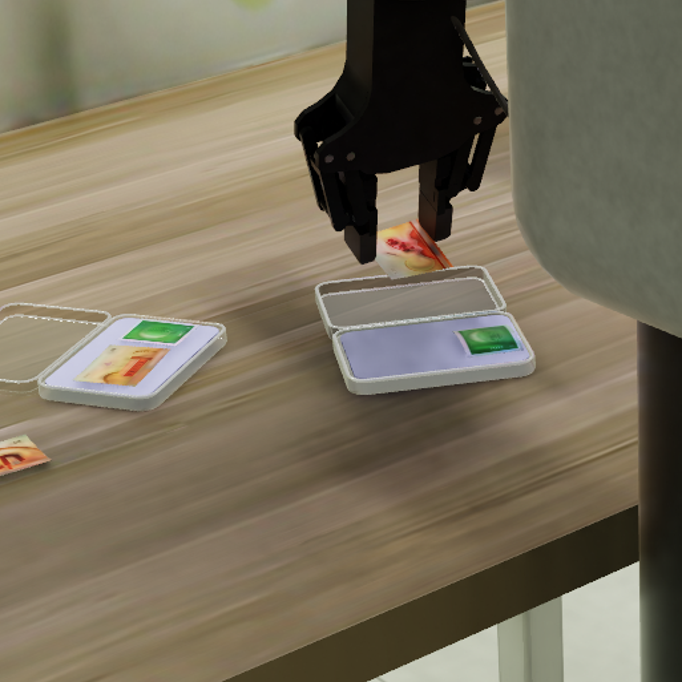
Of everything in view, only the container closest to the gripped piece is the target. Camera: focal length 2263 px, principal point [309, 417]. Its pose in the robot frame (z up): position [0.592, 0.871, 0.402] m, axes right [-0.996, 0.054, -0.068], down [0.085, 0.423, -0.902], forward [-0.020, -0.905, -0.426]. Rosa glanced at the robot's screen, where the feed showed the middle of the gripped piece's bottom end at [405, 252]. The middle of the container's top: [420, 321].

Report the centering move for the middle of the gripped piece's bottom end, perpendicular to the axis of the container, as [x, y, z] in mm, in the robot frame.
[-4.2, 13.3, 0.0]
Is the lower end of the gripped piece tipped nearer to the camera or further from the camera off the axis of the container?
Further
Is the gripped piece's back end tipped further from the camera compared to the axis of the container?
No
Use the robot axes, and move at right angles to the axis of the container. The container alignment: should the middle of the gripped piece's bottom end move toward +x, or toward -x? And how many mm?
-x, 4.2 mm
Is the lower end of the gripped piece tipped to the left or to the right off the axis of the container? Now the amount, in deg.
Left, 1.1°
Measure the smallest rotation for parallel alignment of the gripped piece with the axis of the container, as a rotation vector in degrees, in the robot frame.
[13, 0, 0]
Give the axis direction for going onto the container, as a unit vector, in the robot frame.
[0.00, 0.00, -1.00]
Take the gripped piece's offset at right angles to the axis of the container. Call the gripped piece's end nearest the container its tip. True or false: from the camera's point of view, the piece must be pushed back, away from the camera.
False
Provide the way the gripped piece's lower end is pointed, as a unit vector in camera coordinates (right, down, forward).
[0.05, 0.79, 0.62]
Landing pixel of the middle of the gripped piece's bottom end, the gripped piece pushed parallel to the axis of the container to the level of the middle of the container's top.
[408, 310]
